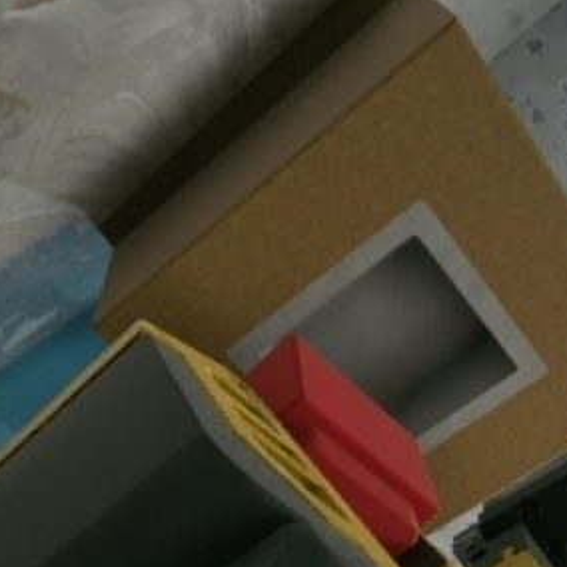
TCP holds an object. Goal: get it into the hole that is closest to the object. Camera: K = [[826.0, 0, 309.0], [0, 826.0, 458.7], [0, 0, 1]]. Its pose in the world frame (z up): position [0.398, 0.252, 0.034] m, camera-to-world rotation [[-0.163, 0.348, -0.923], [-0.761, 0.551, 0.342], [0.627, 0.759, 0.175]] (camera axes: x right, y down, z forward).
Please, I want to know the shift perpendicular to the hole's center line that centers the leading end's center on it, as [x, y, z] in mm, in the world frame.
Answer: [-2.9, -18.8, 7.5]
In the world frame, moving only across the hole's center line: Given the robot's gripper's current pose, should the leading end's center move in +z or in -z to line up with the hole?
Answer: +z
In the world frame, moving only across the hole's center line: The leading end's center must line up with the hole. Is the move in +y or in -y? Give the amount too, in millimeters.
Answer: 18.8 mm -y
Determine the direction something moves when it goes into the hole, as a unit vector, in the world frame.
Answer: [-0.93, 0.00, -0.36]
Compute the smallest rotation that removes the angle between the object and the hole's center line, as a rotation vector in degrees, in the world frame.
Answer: [0, 0, 1]
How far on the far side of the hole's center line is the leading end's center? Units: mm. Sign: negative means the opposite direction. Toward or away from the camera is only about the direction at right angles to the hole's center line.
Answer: 2.2
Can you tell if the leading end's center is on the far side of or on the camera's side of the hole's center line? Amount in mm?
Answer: 2.2 mm to the far side
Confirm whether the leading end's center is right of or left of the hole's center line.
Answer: left
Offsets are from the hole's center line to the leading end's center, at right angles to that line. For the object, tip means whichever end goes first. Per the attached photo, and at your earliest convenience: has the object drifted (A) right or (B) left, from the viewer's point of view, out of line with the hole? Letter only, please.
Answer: B
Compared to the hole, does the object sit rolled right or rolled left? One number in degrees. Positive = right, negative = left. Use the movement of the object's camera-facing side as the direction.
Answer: -5
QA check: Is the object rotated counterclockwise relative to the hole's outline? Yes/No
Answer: Yes
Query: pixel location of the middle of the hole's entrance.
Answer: [390, 362]
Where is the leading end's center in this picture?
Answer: [292, 446]
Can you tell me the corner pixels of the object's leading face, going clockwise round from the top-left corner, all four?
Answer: [161, 451], [292, 330], [419, 441], [291, 543]
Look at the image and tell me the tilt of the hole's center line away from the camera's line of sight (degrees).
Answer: 32
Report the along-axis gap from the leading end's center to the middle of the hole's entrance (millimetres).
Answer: 17.2
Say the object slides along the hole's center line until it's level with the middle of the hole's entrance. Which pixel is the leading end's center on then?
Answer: [286, 393]
